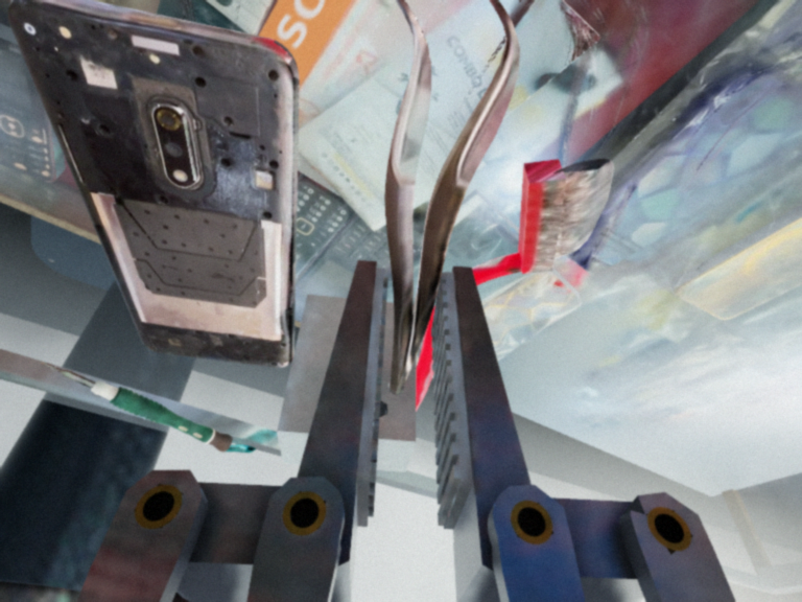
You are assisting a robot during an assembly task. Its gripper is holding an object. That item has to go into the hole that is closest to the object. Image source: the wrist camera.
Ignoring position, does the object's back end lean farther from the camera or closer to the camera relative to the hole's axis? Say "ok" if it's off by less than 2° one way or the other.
ok

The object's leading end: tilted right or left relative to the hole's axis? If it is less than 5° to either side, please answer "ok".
ok

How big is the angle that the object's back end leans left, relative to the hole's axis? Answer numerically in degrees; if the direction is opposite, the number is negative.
1

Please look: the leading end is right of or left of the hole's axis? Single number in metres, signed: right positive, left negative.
0.0051

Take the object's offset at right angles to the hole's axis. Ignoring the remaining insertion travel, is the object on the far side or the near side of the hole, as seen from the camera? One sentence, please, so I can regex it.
It is on the near side.
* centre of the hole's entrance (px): (377,408)
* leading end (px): (396,388)
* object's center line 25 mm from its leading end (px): (403,345)
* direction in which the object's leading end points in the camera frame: [-0.10, 0.66, 0.75]
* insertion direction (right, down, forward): [-0.12, 0.65, 0.75]
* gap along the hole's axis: 0.0198 m
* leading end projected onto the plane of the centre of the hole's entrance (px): (390,415)
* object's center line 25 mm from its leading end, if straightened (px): (405,345)
